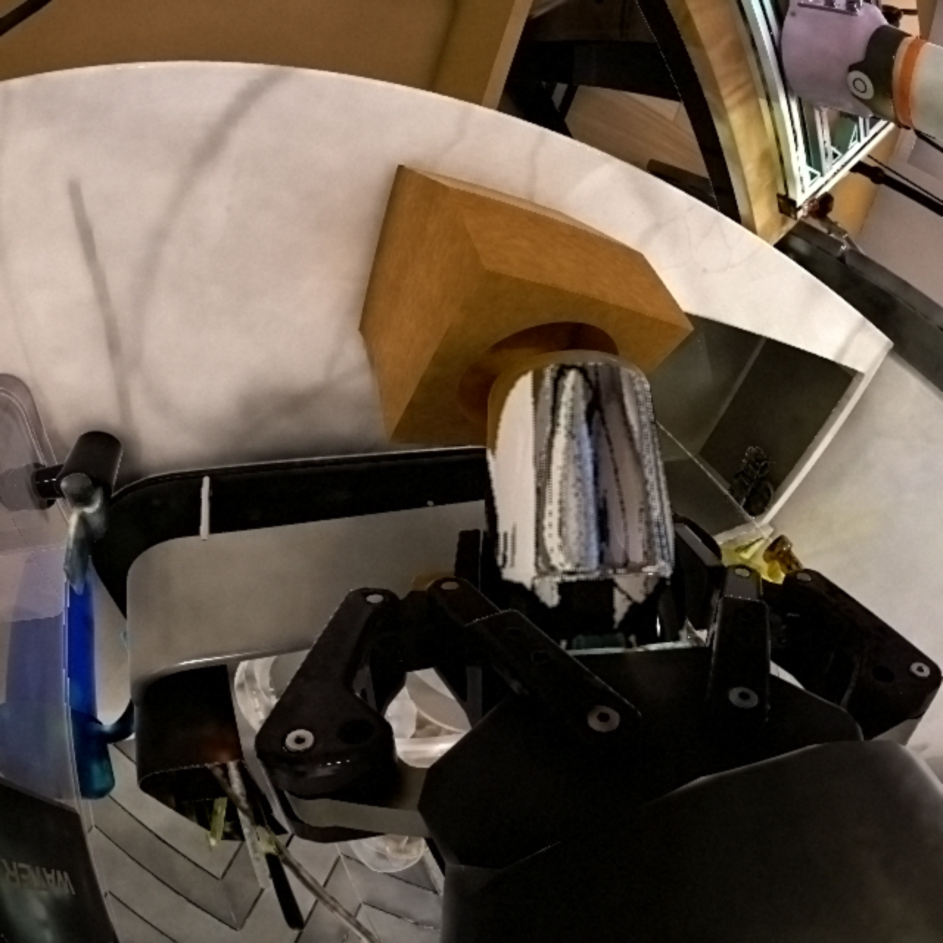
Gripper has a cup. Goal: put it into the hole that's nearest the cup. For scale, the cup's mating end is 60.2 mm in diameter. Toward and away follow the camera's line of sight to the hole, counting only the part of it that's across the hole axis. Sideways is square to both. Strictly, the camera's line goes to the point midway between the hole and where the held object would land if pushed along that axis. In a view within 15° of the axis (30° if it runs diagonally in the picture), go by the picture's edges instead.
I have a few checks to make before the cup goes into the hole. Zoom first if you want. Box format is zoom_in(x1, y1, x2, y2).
zoom_in(270, 100, 830, 660)
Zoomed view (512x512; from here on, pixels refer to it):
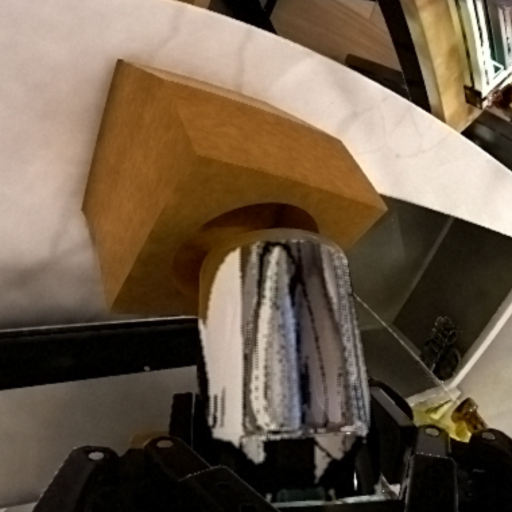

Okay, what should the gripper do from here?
Tilt the cup's rear end 16° right and 7° to the near side, pivoting on its leading end. Shift the cup 9.6 mm left and 5.3 mm to the far side. Then push it straight in.

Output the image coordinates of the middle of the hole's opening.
(247, 258)

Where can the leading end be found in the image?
(272, 258)

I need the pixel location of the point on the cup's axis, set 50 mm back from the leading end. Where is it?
(281, 385)

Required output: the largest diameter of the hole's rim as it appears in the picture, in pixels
154 px

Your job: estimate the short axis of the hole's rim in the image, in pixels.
88 px

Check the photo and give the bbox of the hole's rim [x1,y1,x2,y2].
[171, 202, 318, 301]

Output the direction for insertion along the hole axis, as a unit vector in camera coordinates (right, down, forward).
[-0.23, -0.87, 0.44]

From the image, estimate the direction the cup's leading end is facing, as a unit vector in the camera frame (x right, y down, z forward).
[-0.01, -0.97, 0.26]

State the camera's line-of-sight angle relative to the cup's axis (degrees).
65°

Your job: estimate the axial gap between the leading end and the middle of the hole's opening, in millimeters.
8.4 mm

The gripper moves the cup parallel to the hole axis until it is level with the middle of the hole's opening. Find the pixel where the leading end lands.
(265, 242)

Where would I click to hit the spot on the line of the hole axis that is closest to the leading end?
(253, 274)
